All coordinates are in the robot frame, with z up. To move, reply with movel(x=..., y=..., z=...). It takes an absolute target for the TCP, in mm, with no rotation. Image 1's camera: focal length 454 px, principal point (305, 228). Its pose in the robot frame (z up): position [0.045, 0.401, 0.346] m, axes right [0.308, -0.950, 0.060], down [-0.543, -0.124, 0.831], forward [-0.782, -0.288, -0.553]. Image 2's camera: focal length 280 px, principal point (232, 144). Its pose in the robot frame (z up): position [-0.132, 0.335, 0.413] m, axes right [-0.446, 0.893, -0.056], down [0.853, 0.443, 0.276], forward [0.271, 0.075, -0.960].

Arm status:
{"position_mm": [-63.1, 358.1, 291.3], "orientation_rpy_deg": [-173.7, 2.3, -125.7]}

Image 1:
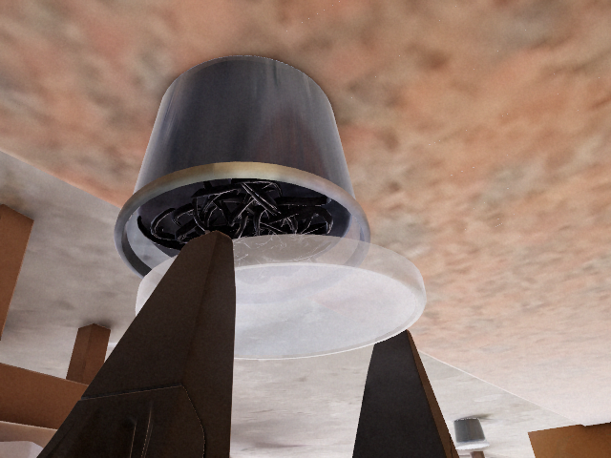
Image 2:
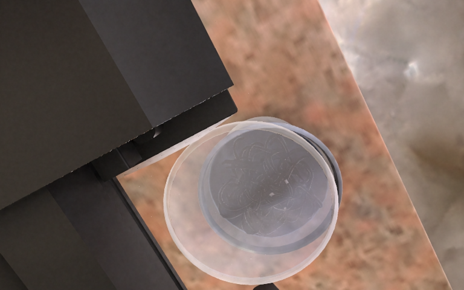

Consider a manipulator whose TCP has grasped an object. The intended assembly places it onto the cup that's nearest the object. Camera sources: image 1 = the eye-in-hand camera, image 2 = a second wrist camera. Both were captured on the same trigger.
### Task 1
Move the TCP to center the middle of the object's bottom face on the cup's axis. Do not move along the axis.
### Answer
movel(x=-65.7, y=368.8, z=291.3)
